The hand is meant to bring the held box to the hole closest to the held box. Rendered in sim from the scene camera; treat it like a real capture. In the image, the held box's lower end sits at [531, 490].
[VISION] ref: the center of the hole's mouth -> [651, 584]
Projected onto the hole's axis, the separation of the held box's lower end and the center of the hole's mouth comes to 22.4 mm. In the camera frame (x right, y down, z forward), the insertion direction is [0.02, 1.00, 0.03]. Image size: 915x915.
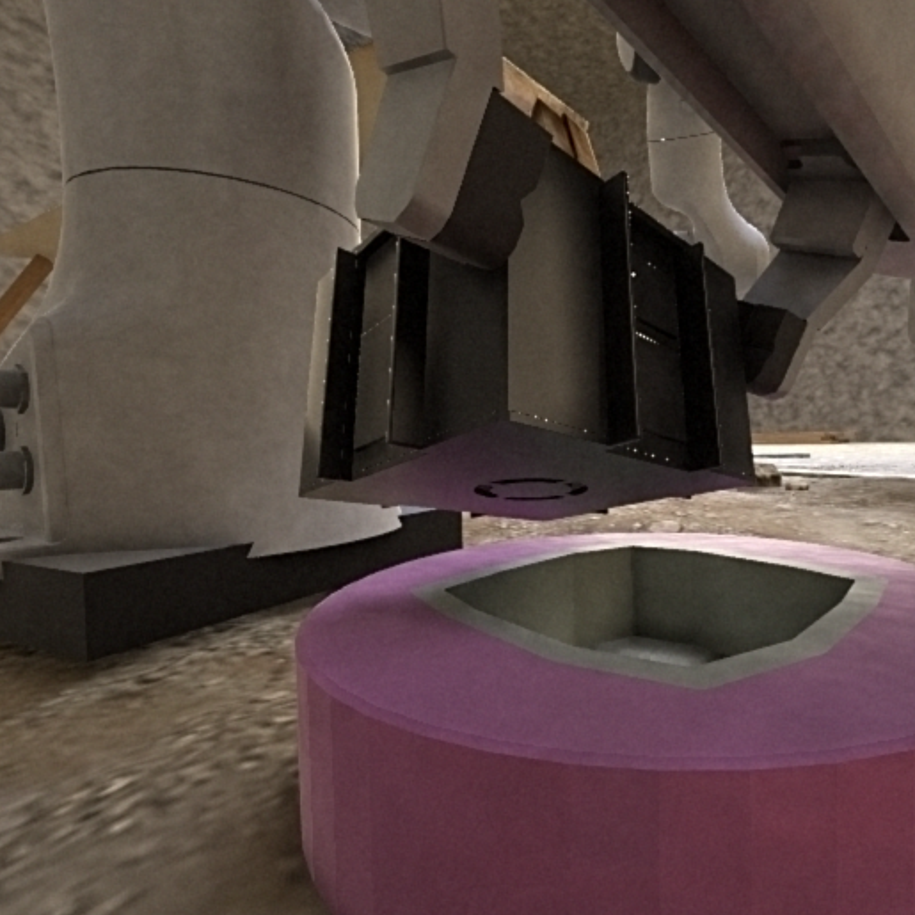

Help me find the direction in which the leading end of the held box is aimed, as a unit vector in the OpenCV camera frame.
[0.04, 0.97, -0.24]

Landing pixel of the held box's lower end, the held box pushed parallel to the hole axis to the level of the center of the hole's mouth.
[533, 603]

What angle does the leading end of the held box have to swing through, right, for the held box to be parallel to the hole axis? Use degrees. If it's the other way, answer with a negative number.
-1

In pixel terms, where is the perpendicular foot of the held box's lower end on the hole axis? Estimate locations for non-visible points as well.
[650, 483]

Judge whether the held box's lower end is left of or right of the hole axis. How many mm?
Left, 25 mm

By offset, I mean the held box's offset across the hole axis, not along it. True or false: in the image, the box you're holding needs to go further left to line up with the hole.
False

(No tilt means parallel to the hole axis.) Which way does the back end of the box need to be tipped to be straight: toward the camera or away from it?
The back end needs to be tipped toward the camera.

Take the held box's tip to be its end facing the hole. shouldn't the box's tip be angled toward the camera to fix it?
no

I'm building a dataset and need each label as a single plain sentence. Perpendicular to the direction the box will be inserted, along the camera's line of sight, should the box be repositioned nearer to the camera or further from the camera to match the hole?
It should be repositioned further from the camera.

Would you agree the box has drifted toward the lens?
Yes

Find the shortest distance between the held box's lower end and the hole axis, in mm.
28 mm
